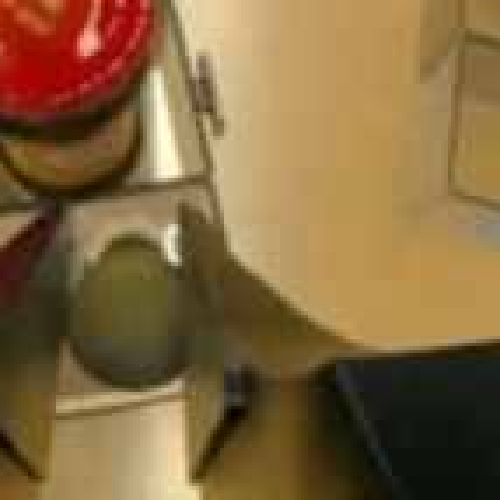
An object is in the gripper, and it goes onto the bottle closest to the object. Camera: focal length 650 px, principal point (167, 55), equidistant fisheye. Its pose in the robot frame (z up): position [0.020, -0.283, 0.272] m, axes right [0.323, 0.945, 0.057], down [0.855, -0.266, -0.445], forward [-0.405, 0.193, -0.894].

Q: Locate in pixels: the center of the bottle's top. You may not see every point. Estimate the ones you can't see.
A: (132, 257)

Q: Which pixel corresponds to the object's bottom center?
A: (136, 310)

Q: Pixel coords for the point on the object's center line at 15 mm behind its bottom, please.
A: (134, 323)

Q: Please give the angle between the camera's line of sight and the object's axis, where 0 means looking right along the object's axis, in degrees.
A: 10°

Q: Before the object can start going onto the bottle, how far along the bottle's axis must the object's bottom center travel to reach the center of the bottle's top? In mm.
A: Hard to tell from nearly end-on: probably 0 to 13 mm. A side view would settle it.

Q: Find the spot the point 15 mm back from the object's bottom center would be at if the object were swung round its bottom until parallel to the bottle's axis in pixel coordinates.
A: (137, 304)

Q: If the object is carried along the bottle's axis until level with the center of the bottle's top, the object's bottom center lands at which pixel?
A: (136, 312)

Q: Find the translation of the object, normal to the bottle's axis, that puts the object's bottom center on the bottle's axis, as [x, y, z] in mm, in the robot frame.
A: [-12.6, 3.3, 0.0]

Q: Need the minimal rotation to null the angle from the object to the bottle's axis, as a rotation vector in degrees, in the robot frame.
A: [-7, -13, 0]

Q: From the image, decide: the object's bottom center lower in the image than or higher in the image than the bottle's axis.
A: lower

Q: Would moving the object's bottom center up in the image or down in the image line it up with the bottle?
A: up

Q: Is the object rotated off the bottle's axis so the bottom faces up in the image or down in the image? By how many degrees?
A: up, 14°

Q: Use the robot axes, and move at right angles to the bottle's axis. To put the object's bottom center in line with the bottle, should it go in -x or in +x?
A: -x
